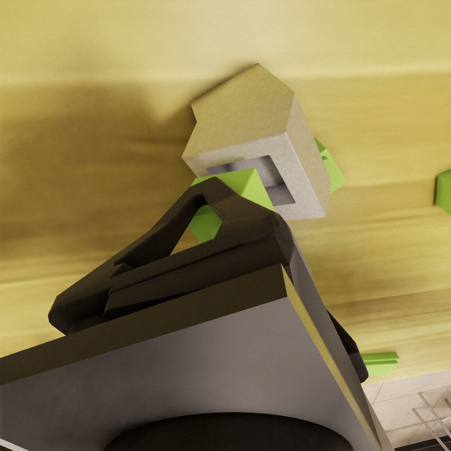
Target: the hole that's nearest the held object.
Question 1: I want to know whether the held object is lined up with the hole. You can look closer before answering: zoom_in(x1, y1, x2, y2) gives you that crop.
zoom_in(190, 130, 380, 320)
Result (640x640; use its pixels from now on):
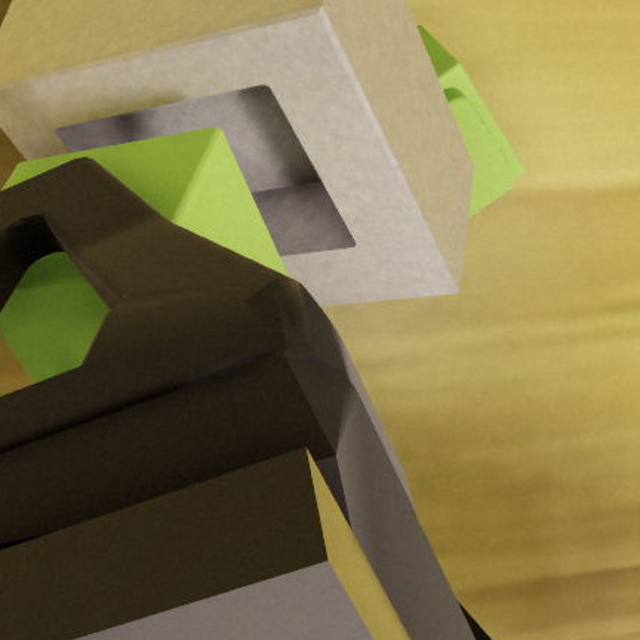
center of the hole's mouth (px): (207, 188)
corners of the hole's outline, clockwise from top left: (52, 128), (267, 83), (358, 246), (159, 271)
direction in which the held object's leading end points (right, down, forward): [0.34, -0.70, 0.63]
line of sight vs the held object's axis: 46.3°
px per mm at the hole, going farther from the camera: 4.4
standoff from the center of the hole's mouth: 10.7 mm
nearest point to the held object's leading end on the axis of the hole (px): (191, 246)
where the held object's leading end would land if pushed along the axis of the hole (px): (178, 177)
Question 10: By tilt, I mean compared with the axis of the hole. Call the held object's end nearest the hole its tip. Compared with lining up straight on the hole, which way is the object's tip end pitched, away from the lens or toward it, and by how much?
Away from the lens, 8.2°
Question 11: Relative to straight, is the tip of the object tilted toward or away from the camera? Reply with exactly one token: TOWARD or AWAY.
AWAY
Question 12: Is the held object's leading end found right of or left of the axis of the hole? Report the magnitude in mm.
left, 4.5 mm
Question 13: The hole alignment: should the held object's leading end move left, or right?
right
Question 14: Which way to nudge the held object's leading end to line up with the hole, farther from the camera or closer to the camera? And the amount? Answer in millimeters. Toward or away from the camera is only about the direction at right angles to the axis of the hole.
farther, 0.7 mm
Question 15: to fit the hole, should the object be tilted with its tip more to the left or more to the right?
left
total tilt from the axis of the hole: 10.4°
